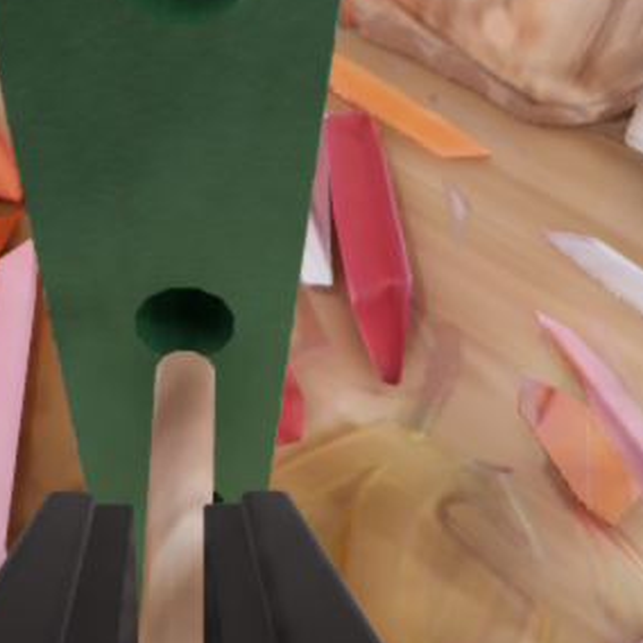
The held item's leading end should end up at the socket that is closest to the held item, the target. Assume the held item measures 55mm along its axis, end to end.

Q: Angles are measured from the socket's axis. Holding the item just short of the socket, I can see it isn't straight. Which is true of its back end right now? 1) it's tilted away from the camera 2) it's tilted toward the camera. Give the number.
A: 2

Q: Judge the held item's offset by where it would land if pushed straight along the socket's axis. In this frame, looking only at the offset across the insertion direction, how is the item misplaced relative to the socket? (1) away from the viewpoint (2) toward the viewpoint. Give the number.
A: 2

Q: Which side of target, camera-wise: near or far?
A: Near.
